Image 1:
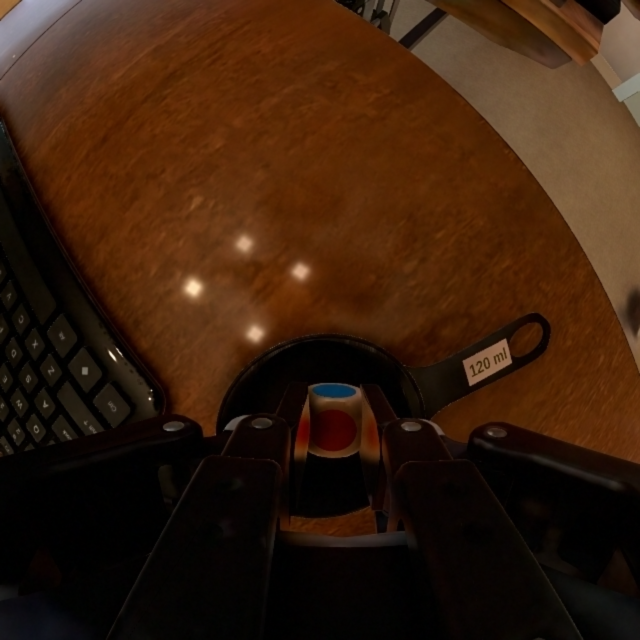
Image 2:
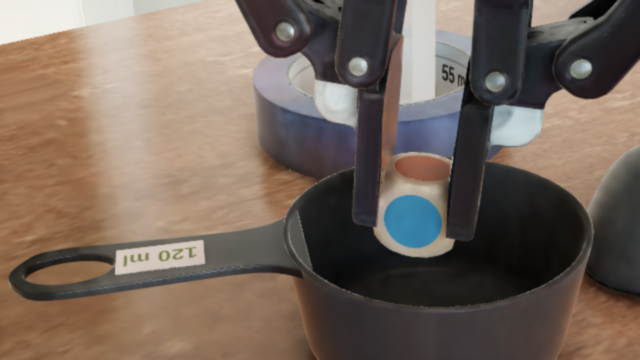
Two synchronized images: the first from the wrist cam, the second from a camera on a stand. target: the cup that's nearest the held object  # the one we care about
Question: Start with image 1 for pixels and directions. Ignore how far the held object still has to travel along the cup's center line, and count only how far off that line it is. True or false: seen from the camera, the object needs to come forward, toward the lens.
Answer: False

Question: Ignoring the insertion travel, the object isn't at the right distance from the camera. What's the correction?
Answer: Move it farther from the camera.

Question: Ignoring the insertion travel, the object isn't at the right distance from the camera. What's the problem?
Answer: It's too close to the camera.

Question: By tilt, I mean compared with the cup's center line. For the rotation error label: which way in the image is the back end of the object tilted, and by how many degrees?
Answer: Left, 5.8°

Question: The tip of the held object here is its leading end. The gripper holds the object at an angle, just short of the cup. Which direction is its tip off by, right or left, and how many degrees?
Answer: Right, 5.8 degrees

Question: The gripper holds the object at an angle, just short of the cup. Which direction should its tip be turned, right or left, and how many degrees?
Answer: Left, 5.8 degrees

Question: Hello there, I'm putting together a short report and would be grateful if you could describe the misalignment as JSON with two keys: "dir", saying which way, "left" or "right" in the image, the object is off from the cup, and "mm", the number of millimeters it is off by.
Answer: {"dir": "right", "mm": 6.7}
